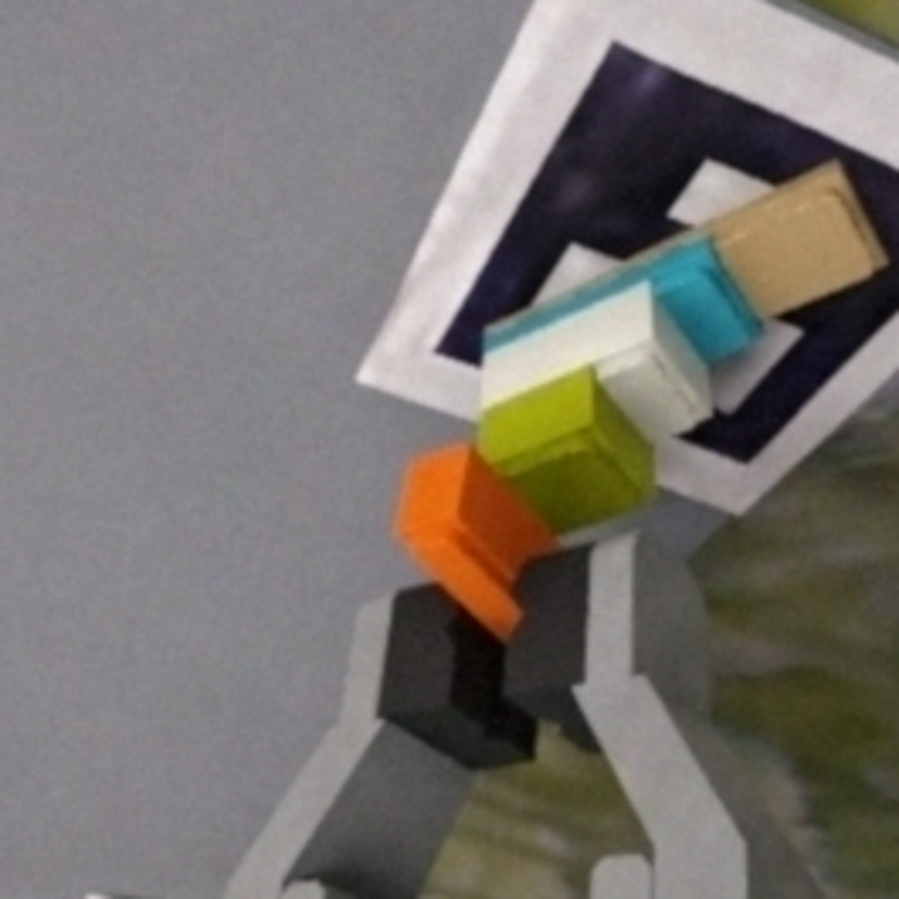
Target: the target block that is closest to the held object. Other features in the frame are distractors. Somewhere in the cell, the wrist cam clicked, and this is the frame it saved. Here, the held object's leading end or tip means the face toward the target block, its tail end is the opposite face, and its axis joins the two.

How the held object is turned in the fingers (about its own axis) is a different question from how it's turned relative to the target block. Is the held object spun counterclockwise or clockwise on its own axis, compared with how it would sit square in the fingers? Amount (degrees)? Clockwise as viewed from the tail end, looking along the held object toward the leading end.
0.1 degrees clockwise
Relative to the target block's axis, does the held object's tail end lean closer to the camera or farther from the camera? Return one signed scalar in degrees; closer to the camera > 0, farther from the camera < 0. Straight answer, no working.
-1.1
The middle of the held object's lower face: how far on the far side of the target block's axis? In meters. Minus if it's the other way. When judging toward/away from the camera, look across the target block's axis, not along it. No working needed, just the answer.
-0.0018
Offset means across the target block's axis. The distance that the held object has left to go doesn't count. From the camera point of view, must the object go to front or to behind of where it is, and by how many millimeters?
To behind, 1.8 mm
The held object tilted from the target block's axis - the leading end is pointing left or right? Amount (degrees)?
4.9 degrees right
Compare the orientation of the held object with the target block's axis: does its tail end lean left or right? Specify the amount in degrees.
4.9 degrees left
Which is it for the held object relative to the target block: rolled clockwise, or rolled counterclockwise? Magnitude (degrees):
1.6 degrees clockwise
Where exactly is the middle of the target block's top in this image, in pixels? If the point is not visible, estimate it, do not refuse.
[567, 495]
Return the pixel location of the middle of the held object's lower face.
[517, 533]
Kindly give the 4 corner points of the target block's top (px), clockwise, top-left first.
[486, 482], [589, 442], [647, 509], [548, 543]
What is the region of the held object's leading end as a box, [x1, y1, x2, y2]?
[410, 441, 612, 610]
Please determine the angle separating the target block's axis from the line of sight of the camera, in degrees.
51.4
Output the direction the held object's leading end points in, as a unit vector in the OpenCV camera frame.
[0.15, -0.80, 0.59]
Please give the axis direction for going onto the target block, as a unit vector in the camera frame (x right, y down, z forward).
[0.06, -0.79, 0.61]
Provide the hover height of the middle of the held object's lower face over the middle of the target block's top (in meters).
0.0071
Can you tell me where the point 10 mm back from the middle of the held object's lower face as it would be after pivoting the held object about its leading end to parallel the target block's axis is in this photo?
[514, 607]
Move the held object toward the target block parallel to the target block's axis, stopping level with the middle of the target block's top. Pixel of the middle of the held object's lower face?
[519, 485]
